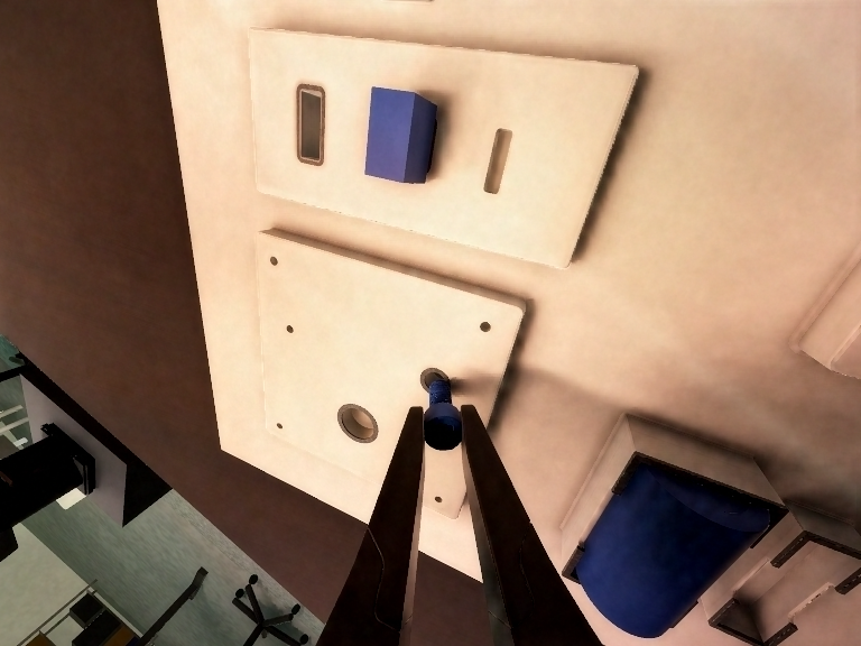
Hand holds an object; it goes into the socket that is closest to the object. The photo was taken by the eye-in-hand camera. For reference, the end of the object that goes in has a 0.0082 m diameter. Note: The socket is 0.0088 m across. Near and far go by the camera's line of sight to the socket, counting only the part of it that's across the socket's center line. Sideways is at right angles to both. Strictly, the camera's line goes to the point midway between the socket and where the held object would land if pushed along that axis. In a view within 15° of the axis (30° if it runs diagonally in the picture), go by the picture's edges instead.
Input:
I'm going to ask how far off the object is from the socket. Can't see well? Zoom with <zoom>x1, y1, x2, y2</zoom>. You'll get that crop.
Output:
<zoom>360, 340, 480, 460</zoom>
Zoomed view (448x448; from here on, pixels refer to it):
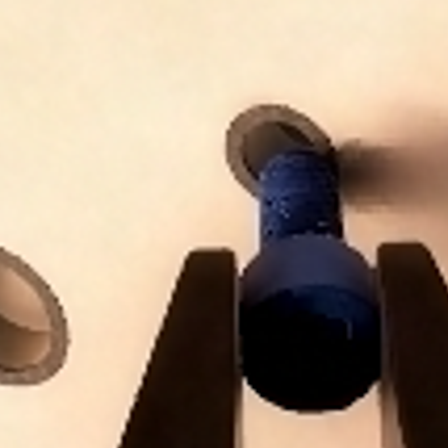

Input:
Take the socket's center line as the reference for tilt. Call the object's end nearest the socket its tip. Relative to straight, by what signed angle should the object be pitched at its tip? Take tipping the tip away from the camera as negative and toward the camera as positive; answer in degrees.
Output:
+14.1°

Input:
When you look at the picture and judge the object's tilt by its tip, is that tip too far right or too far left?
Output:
The tip is too far left.

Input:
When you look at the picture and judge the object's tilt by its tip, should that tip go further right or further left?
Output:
The tip should go further right.

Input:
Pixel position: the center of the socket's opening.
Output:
(280, 158)

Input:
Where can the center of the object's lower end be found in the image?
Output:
(298, 183)

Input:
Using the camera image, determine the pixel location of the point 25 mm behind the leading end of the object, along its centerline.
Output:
(312, 332)

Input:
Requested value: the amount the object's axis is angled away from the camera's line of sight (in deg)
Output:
29.5°

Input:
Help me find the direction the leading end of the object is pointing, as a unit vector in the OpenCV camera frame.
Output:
[-0.02, -0.31, 0.95]

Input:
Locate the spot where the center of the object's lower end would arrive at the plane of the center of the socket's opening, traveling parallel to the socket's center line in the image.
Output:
(304, 173)

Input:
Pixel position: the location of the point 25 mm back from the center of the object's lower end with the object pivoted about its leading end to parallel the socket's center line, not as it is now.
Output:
(203, 338)
